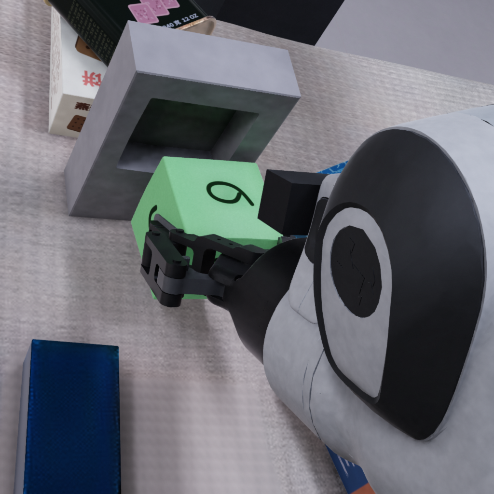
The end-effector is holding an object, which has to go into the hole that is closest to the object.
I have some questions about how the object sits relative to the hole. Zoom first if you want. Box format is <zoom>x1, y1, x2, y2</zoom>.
<zoom>20, 0, 310, 290</zoom>
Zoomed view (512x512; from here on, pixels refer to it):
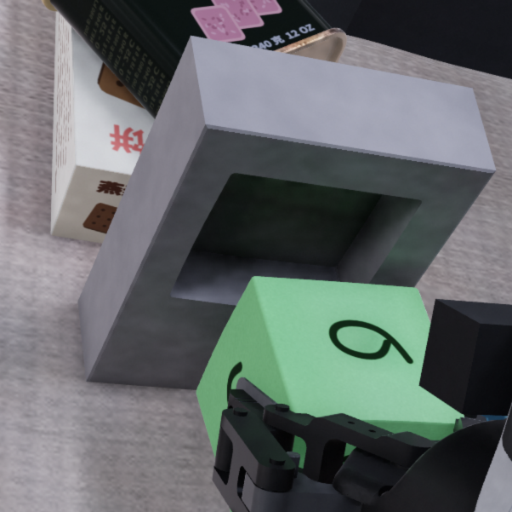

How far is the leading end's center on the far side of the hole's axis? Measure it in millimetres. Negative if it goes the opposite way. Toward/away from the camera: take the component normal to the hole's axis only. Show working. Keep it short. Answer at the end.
Leading end at (304, 339), hole at (292, 250)
Gap along the axis ≈ 13.9 mm
Pushed straight in, it lands at (298, 310)
Its miss has a component of 60.0 px farther from the camera
Scale that way ≈ 1.52 px/mm
Offset = 60.0 / 1.52 = 39.5 mm
=> 39.5

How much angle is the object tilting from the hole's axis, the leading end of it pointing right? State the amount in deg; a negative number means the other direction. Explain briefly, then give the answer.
Leading end at (304, 339)
30 mm back along its center line: (322, 398)
If it were straight, that would be at (316, 403)
The difference has a component of 7.2 px right
At about 2.61 px/mm, that's 7.2 / 2.61 = 2.8 mm
Its back end leans asin(2.8 / 30) = 5° that way, so its leading end points left
=> -5

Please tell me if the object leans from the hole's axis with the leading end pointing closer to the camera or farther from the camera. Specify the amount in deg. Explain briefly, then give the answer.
Leading end at (304, 339)
30 mm back along its center line: (322, 398)
If it were straight, that would be at (316, 403)
The difference has a component of 3.0 px closer to the camera
At about 1.35 px/mm, that's 3.0 / 1.35 = 2.2 mm
Its back end leans asin(2.2 / 30) = 4° that way, so its leading end points farther from the camera
=> 4° farther

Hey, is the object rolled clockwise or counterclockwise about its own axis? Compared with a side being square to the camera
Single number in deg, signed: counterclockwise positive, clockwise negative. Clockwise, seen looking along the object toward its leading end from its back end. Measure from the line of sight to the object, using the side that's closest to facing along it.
-32
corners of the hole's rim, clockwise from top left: (229, 172), (423, 200), (346, 317), (166, 298)
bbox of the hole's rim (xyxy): [166, 172, 423, 317]
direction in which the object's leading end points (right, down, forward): [-0.27, -0.79, 0.55]
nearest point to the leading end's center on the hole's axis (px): (298, 280)
